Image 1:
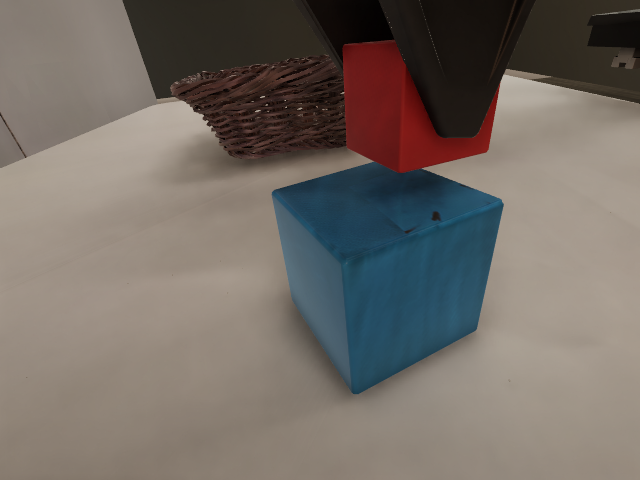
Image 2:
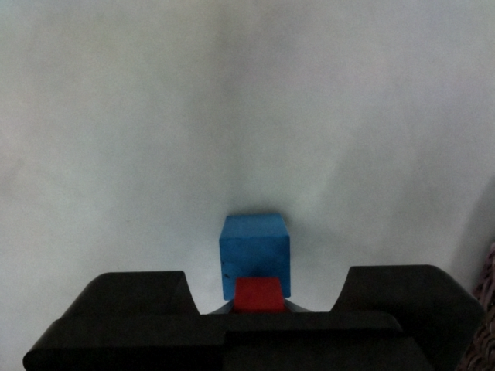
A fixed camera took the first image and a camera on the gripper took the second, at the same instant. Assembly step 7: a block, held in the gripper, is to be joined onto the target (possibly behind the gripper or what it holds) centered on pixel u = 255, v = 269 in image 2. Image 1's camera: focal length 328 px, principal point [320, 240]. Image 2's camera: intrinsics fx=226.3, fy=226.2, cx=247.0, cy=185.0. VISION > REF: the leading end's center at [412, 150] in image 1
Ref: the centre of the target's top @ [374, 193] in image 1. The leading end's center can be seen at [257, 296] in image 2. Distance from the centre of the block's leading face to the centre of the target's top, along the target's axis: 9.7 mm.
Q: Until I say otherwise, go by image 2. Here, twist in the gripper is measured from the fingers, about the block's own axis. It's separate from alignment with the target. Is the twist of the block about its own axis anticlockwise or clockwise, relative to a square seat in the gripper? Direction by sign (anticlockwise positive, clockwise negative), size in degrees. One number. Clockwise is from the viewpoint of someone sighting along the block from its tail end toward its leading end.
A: -0.8

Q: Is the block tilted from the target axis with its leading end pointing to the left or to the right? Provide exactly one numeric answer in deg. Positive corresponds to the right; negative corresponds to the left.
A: 0.1

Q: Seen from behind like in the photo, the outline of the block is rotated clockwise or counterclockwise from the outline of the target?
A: clockwise

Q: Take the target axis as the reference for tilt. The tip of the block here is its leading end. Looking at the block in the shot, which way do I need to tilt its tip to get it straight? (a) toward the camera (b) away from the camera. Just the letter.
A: b

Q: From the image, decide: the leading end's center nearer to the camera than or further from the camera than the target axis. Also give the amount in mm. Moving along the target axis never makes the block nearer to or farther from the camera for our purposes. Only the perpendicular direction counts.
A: Further, 14.0 mm
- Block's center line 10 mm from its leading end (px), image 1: [415, 115]
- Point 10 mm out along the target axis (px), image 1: [373, 161]
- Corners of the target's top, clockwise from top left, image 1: [269, 189], [391, 155], [507, 199], [343, 263]
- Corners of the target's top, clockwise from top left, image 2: [218, 238], [290, 235], [291, 298], [223, 301]
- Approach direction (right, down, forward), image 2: [0.01, -0.19, 0.98]
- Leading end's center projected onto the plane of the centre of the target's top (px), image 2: [257, 287]
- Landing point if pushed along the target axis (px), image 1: [411, 181]
